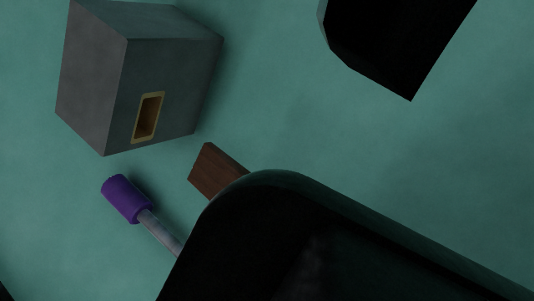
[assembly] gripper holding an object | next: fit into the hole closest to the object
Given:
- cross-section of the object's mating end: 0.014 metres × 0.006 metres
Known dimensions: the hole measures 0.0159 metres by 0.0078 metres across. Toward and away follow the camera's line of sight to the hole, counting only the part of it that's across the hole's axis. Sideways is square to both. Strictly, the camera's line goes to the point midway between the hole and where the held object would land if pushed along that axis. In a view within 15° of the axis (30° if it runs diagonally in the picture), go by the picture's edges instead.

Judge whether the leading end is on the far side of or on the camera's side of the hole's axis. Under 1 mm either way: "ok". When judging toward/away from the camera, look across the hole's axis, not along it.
Camera's side
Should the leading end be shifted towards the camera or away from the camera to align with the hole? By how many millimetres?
Away, 3.5 mm
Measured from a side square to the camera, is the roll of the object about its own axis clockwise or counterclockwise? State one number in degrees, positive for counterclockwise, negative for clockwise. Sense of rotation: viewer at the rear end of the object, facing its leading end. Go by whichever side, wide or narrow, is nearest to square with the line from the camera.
30
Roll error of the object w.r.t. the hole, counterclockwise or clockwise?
Clockwise
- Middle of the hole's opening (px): (147, 117)
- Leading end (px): (198, 160)
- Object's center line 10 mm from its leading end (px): (221, 179)
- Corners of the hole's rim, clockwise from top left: (143, 98), (162, 95), (151, 135), (133, 139)
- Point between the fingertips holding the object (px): (298, 245)
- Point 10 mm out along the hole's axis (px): (166, 133)
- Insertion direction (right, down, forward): [-0.74, -0.55, 0.40]
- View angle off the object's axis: 61°
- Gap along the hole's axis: 27.3 mm
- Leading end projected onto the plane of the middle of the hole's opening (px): (142, 114)
